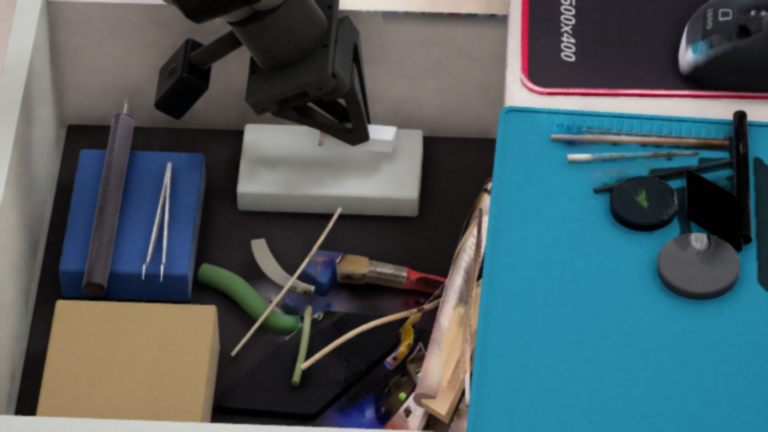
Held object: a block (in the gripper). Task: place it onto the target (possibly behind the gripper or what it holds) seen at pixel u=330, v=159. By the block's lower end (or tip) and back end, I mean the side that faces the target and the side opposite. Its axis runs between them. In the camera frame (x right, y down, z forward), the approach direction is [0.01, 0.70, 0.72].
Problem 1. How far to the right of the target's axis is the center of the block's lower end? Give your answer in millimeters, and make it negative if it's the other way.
19
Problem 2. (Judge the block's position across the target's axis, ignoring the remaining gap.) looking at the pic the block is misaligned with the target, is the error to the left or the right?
to the right
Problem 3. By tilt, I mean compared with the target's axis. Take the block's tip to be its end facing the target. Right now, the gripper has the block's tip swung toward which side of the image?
Left
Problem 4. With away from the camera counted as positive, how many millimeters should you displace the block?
3 mm
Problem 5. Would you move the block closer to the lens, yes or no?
No
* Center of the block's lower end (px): [356, 143]
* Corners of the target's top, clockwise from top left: [245, 122], [422, 128], [417, 196], [236, 190]
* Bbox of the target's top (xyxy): [236, 122, 422, 196]
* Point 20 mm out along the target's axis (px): [329, 139]
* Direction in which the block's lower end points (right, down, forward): [-0.07, 0.68, 0.73]
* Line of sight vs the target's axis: 45°
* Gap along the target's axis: 19 mm
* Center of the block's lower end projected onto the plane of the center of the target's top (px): [357, 161]
